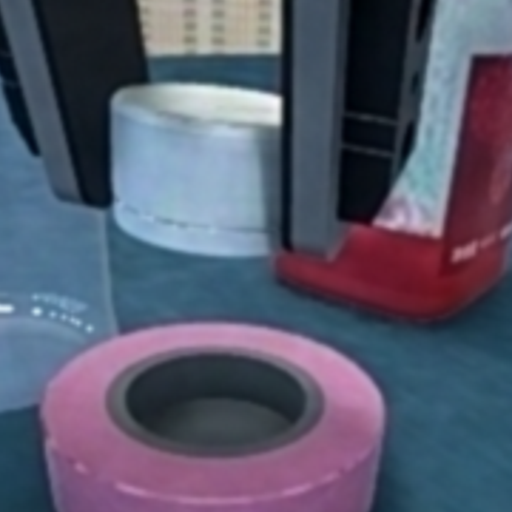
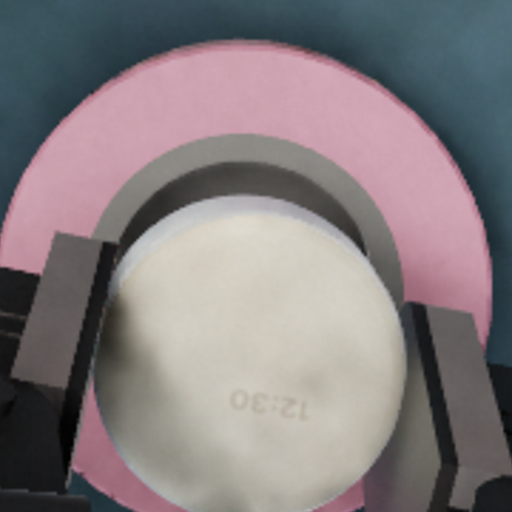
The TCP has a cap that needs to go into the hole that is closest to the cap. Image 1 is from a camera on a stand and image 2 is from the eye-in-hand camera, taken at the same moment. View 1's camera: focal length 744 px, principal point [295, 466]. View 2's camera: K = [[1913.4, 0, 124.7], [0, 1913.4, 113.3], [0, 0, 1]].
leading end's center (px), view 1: [216, 223]
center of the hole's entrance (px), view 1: [216, 395]
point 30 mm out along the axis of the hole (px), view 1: [216, 233]
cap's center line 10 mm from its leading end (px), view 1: [220, 157]
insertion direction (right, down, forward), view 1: [-0.06, 0.81, 0.59]
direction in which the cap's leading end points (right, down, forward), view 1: [-0.11, 0.82, 0.56]
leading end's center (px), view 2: [242, 339]
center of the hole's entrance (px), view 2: [241, 293]
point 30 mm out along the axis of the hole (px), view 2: [243, 341]
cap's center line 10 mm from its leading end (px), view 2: [247, 355]
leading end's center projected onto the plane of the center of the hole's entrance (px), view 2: [240, 290]
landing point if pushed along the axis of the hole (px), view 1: [216, 394]
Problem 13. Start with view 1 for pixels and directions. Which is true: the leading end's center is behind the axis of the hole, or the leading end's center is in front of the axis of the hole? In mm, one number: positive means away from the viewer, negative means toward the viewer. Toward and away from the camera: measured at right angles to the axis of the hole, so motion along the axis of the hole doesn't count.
+0.5
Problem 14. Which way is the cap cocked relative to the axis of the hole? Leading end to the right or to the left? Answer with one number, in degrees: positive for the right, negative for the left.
-3
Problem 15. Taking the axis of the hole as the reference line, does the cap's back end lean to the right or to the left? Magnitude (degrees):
right, 3°
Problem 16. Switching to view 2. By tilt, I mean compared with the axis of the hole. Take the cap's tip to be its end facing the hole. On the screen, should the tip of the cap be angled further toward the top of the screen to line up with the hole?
Yes
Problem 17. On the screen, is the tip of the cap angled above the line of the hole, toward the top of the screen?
No
